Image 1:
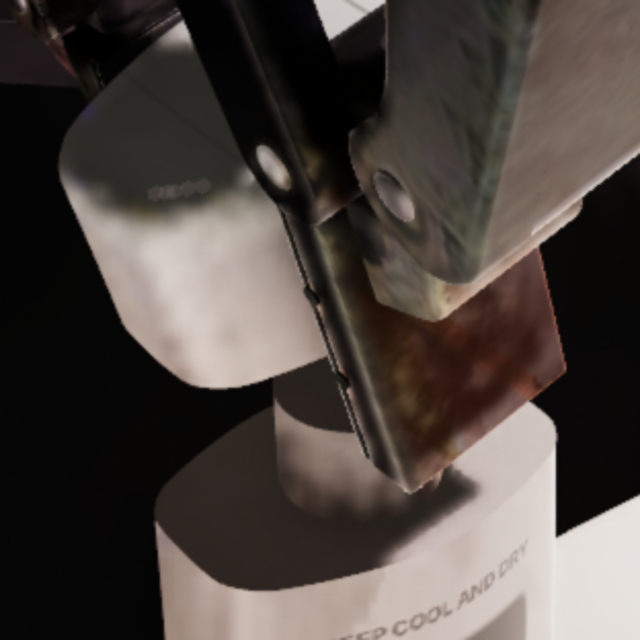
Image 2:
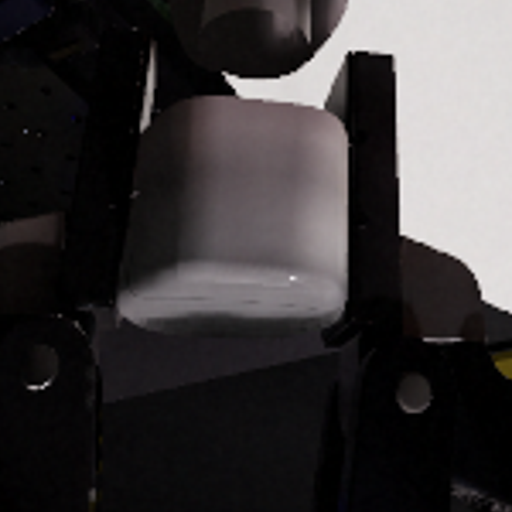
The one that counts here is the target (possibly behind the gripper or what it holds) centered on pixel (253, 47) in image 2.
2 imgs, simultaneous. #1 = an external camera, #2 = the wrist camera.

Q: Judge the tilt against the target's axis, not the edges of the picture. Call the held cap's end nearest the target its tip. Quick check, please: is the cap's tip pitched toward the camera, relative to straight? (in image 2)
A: Yes

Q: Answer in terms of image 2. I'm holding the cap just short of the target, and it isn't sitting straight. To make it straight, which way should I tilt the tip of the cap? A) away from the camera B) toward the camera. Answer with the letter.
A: A

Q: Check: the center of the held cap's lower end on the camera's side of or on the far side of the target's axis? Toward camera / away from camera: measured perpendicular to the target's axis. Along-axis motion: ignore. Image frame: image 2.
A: far side
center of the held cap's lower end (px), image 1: [334, 231]
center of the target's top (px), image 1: [357, 381]
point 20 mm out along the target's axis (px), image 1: [351, 217]
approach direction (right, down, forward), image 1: [0.03, 0.85, 0.52]
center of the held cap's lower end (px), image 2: [241, 155]
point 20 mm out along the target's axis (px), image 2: [244, 154]
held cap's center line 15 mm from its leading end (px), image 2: [233, 265]
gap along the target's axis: 19 mm
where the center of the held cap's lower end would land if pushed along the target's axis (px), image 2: [250, 54]
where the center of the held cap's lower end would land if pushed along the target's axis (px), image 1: [341, 386]
